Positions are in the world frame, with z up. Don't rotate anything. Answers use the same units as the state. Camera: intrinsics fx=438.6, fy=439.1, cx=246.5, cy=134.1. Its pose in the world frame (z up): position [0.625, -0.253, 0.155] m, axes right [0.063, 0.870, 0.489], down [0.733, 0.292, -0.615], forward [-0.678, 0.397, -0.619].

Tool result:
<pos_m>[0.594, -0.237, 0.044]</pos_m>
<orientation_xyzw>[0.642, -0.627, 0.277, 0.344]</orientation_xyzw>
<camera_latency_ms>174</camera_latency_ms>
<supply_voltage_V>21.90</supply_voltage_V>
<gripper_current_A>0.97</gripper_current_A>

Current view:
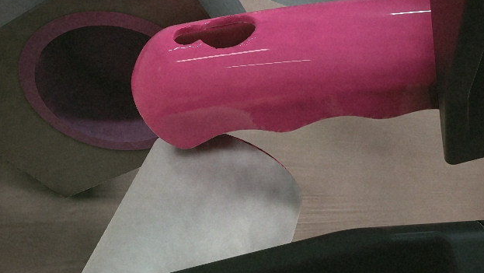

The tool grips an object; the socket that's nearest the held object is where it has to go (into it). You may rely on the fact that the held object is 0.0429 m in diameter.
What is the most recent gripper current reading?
0.97 A
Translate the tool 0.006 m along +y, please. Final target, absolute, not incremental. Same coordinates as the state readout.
[0.594, -0.231, 0.044]
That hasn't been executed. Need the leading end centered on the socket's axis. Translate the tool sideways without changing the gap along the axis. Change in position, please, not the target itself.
[0.000, -0.032, -0.009]
